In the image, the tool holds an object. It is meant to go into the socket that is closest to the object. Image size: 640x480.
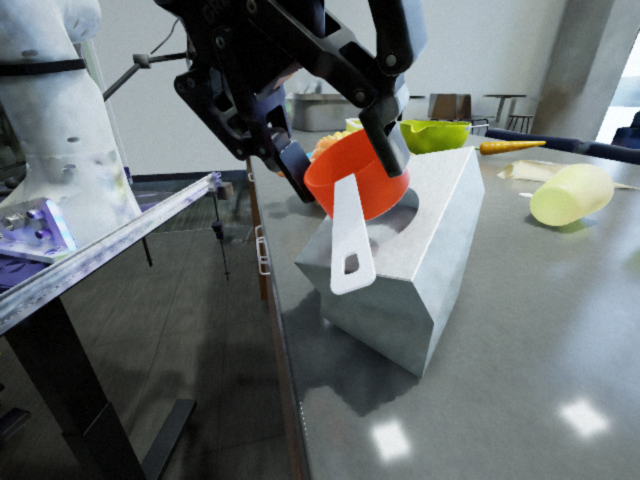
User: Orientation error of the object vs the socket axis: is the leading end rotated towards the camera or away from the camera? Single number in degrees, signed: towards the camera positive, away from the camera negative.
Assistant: +1
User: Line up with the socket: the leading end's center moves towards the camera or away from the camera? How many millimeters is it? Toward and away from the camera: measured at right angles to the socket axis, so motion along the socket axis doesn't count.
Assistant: 4.6 mm towards
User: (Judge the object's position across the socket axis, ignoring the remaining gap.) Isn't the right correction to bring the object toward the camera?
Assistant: Yes
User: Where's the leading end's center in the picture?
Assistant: (368, 196)
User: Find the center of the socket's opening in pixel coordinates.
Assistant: (372, 214)
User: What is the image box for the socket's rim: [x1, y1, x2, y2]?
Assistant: [332, 184, 418, 249]
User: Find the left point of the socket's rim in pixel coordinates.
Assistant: (332, 236)
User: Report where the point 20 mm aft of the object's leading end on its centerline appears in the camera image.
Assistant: (355, 172)
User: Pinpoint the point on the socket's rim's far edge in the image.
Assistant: (361, 194)
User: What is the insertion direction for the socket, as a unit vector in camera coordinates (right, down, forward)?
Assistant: [0.49, 0.68, 0.55]
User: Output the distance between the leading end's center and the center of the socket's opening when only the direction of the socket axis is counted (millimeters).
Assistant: 11.6
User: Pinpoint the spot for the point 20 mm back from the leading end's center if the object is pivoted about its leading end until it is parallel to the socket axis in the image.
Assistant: (356, 172)
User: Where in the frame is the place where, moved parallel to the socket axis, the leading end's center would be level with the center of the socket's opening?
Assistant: (375, 209)
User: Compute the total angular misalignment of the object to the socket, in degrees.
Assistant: 1
